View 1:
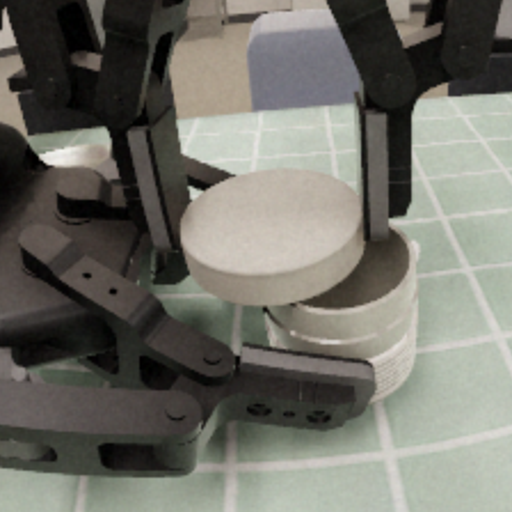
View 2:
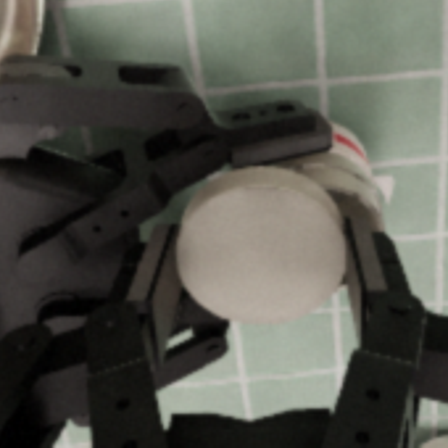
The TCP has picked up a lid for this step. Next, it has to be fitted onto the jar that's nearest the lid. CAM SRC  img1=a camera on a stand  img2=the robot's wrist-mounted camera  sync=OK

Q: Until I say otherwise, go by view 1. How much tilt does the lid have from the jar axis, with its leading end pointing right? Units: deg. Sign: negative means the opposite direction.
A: 1
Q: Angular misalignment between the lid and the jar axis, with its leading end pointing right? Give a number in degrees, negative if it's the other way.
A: 1
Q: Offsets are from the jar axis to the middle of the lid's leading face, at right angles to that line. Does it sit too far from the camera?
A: Yes.
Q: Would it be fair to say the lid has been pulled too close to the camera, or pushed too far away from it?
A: pushed
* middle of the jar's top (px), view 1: (336, 256)
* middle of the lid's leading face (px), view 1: (274, 244)
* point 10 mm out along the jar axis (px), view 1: (334, 228)
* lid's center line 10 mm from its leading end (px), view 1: (270, 216)
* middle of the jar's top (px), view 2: (317, 242)
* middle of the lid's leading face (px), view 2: (262, 236)
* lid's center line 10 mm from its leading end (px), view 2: (261, 257)
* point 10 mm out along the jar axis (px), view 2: (320, 263)
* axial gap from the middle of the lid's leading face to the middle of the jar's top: 2 mm
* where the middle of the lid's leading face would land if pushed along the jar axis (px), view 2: (262, 232)
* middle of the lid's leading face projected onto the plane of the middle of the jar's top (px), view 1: (275, 249)
